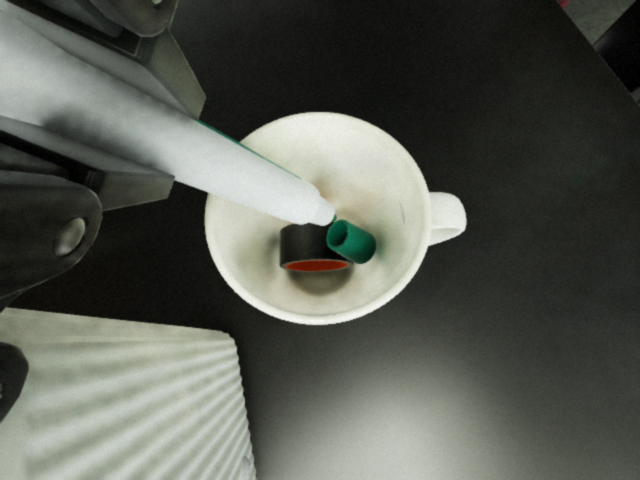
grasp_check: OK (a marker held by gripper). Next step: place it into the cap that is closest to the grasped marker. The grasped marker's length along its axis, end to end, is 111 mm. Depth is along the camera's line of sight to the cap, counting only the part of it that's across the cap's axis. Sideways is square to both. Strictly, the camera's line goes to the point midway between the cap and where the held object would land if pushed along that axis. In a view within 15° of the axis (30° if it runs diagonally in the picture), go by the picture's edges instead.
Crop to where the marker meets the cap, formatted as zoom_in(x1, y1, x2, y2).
zoom_in(240, 150, 390, 300)
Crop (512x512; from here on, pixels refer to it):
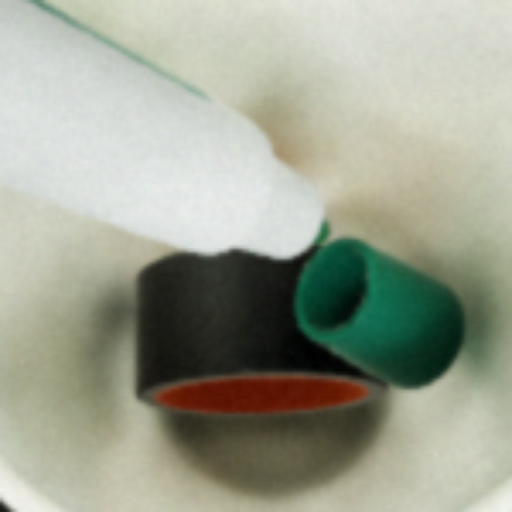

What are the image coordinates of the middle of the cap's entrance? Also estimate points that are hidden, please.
(332, 287)

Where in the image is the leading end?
(322, 233)

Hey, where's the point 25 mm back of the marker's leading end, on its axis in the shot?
(199, 177)

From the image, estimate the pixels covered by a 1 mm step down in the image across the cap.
6.7

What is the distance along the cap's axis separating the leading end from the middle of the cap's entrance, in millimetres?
10

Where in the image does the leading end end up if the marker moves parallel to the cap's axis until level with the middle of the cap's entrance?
(364, 260)

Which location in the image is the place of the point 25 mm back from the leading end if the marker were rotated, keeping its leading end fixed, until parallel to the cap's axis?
(191, 149)

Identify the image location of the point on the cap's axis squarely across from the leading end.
(289, 262)

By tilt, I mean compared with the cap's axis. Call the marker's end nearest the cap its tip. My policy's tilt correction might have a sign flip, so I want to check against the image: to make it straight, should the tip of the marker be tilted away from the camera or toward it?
The tip should be tilted toward the camera.

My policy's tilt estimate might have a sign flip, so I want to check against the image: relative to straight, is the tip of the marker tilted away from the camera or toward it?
The tip is tilted away from the camera.

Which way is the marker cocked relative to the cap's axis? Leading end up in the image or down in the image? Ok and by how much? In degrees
5° up

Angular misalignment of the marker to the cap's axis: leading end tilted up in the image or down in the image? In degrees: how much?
5° up

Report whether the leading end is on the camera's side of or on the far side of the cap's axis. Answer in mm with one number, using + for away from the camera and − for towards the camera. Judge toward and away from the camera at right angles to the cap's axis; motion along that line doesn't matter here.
-3

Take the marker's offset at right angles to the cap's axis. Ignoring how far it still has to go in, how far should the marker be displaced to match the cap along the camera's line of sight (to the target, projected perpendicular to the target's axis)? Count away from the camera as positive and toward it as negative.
+3 mm

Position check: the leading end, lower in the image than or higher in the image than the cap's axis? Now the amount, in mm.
6 mm higher

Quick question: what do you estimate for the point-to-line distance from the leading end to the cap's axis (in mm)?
6
